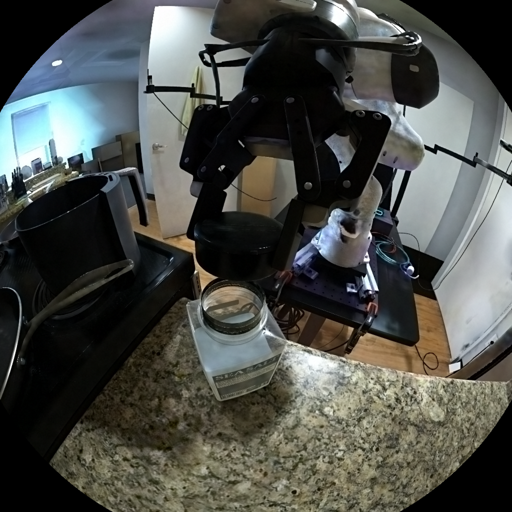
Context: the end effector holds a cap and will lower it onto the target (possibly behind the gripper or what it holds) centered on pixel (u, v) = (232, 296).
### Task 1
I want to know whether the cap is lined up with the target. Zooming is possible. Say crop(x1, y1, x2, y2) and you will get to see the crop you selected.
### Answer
crop(170, 180, 330, 340)
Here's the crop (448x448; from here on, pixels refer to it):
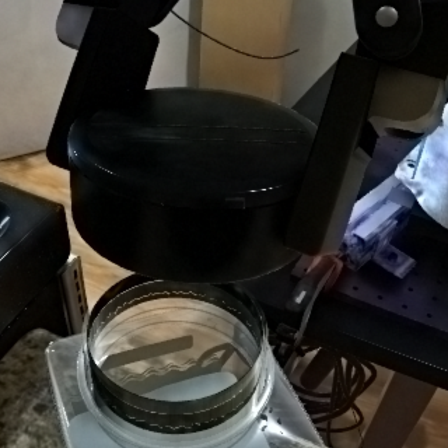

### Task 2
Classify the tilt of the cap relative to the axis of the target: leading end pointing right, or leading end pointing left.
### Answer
left

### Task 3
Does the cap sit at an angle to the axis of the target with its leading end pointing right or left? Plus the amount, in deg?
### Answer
left, 2°

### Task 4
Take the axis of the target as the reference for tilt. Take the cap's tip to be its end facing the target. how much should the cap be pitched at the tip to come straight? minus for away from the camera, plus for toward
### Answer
-6°

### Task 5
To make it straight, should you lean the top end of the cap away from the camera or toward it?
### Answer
toward

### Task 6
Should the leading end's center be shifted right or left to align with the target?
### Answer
left

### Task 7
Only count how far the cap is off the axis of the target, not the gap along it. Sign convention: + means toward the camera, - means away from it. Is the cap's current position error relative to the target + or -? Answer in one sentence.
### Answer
The error is -.

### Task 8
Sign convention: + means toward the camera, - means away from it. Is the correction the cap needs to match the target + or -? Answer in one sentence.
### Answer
The correction is +.

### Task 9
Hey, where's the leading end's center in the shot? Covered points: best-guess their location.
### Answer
[194, 208]

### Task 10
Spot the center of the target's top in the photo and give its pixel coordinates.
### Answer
[174, 327]

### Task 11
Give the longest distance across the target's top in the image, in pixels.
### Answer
186 px

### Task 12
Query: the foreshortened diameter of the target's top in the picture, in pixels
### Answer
143 px

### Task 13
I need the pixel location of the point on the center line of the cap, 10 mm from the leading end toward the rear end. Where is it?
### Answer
[197, 168]

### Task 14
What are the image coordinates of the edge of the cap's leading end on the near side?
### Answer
[197, 285]

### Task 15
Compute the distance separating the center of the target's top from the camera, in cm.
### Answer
14.8 cm

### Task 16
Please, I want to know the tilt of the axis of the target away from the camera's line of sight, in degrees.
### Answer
40°

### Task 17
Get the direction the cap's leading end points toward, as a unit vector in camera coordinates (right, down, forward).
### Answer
[-0.10, 0.85, 0.52]

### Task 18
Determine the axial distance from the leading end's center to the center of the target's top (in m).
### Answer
0.0352 m

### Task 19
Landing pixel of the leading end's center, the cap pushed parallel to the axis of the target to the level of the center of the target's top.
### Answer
[192, 313]
